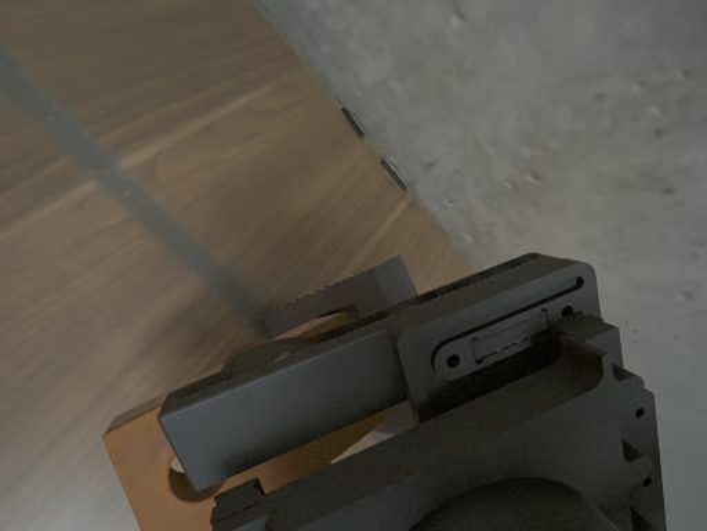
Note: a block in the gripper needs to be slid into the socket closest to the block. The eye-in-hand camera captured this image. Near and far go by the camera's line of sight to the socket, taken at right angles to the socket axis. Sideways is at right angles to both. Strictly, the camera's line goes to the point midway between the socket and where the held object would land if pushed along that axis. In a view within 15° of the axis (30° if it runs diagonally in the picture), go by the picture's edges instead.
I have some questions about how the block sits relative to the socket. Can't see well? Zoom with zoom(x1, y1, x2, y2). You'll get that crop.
zoom(40, 131, 440, 531)
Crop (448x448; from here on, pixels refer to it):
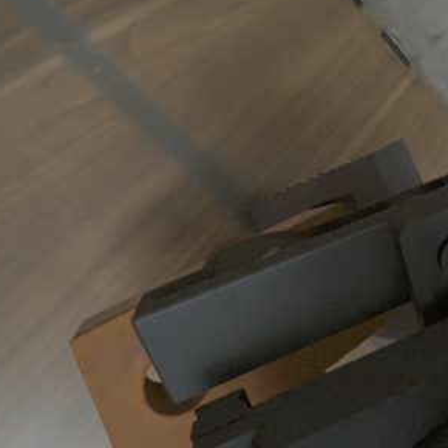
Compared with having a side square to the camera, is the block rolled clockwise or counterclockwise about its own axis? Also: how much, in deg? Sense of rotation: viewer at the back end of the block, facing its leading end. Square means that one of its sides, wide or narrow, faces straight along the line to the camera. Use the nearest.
clockwise, 14°
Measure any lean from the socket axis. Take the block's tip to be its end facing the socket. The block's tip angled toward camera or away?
toward
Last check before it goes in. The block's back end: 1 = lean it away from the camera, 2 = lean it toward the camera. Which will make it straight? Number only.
2
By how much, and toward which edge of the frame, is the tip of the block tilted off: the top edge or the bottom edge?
3° toward the bottom edge
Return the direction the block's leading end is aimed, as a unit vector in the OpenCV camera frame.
[0.79, -0.34, 0.52]
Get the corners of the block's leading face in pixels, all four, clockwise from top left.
(307, 209), (343, 201), (394, 319), (350, 308)
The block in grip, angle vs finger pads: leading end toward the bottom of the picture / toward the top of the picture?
down
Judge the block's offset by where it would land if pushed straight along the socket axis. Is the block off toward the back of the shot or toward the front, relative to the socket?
Toward the front
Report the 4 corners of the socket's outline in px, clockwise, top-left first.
(310, 206), (352, 193), (402, 303), (353, 300)
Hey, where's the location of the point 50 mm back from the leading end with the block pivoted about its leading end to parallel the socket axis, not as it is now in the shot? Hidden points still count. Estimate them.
(252, 323)
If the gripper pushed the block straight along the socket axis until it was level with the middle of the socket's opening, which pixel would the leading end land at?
(361, 249)
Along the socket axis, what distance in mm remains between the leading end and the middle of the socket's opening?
9.5 mm
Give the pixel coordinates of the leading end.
(347, 259)
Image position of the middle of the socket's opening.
(352, 251)
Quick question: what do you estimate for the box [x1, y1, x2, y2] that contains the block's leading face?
[307, 201, 394, 319]
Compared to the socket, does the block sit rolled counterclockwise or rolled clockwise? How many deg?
0°
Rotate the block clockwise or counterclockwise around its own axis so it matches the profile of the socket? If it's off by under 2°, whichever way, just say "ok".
ok
